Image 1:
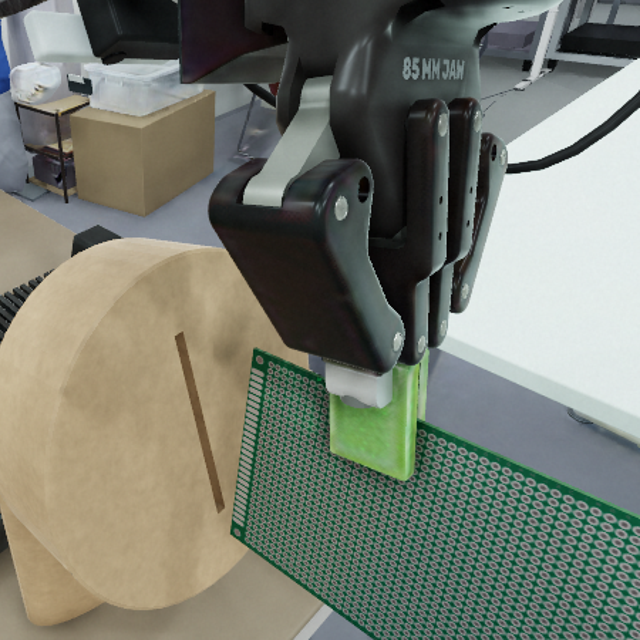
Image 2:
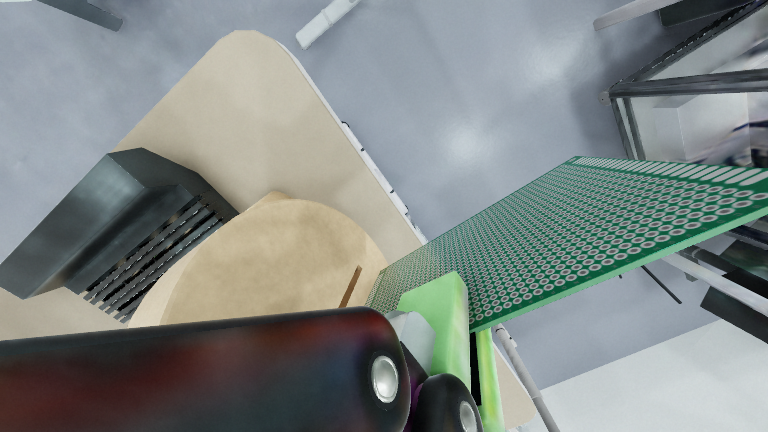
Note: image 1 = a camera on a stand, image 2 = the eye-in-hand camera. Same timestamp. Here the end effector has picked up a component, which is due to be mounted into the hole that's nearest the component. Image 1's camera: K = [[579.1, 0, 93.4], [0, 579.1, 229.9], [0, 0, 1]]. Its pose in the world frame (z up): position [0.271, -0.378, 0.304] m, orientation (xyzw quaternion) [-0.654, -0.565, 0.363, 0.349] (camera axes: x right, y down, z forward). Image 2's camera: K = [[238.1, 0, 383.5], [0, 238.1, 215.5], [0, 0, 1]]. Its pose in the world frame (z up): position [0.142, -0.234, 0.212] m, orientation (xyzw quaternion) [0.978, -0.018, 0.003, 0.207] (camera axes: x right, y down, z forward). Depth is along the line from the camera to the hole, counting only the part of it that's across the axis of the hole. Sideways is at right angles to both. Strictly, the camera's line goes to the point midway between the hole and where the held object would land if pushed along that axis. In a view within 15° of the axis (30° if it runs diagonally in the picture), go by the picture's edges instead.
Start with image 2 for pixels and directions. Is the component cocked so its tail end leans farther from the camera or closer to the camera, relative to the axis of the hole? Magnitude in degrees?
5° farther
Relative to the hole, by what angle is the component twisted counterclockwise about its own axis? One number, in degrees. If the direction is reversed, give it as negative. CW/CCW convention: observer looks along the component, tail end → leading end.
-13
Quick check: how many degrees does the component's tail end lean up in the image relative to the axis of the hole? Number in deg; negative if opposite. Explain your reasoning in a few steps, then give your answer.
Leading end at [362, 312]
50 mm back along its center line: [452, 264]
If it were straight, that would be at [459, 287]
The difference has a component of 25.1 px up in the image
At about 2.63 px/mm, that's 25.1 / 2.63 = 9.5 mm
Its tail end leans asin(9.5 / 50) = 11° that way, so its leading end points down in the image
So: 11
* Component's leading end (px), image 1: [242, 445]
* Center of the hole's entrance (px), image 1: [201, 426]
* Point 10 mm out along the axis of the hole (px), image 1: [220, 435]
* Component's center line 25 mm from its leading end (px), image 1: [304, 481]
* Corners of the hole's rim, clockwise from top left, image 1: [174, 336], [182, 330], [225, 507], [217, 514]
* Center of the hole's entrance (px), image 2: [335, 322]
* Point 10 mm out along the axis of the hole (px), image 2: [349, 319]
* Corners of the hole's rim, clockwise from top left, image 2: [358, 264], [362, 268], [295, 422], [287, 417]
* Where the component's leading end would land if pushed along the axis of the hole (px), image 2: [334, 319]
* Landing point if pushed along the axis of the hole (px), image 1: [203, 426]
